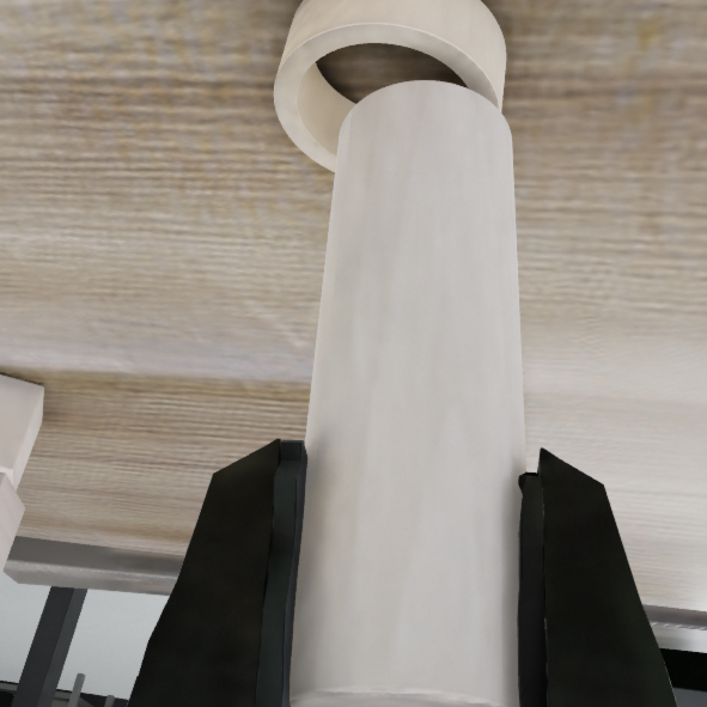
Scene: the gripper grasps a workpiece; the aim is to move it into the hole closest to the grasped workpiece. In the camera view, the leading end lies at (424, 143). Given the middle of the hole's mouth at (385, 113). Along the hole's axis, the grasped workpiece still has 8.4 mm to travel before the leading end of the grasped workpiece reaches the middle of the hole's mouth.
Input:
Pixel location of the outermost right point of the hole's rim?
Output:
(475, 128)

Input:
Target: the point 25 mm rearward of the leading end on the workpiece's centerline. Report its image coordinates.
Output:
(420, 258)

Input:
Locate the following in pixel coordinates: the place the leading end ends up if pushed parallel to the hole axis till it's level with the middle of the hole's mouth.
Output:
(430, 108)

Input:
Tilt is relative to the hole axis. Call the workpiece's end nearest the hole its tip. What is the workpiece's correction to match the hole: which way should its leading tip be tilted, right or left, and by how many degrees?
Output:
Right, 5 degrees

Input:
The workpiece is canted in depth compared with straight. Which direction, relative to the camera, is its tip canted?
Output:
Away from the camera

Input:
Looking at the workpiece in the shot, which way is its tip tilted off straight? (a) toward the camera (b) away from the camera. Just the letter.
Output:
b

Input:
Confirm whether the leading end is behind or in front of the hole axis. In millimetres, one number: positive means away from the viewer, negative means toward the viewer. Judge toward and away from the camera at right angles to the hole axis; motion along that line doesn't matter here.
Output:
-3.0

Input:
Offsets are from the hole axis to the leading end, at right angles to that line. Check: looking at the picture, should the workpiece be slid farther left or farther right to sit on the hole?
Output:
Farther left
